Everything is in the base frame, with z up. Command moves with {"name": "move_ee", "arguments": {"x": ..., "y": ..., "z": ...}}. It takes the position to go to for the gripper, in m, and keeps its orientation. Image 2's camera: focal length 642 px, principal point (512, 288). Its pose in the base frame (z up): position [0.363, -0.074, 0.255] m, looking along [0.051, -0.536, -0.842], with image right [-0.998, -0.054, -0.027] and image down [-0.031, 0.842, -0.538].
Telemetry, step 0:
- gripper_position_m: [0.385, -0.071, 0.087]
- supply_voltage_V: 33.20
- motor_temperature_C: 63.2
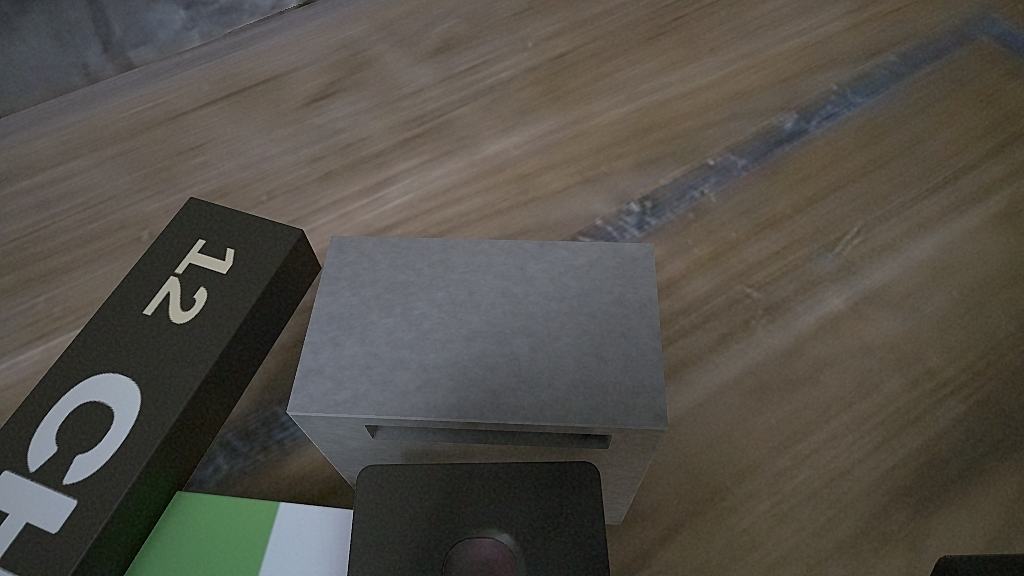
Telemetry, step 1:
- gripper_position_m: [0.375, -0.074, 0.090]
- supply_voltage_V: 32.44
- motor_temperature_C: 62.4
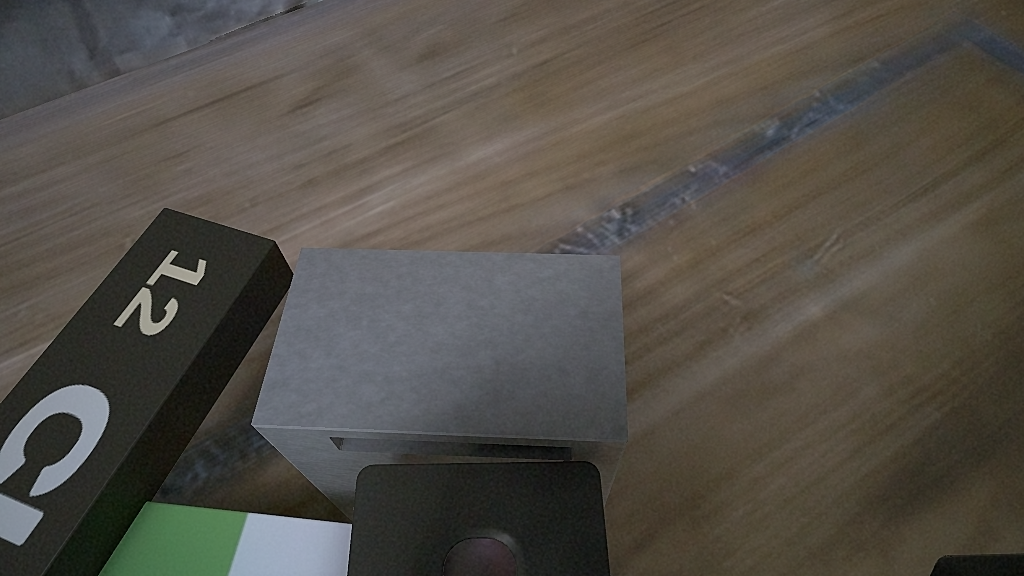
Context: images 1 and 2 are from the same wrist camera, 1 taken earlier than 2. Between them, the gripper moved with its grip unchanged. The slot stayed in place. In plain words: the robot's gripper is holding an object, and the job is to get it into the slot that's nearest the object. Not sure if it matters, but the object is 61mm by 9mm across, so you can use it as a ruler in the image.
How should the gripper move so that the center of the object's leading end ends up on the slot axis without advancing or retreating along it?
{"name": "move_ee", "arguments": {"x": 0.382, "y": -0.074, "z": 0.090}}
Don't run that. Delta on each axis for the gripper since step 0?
[-0.010, -0.003, 0.003]
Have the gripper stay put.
{"name": "move_ee", "arguments": {"x": 0.375, "y": -0.074, "z": 0.090}}
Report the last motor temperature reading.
62.4 C
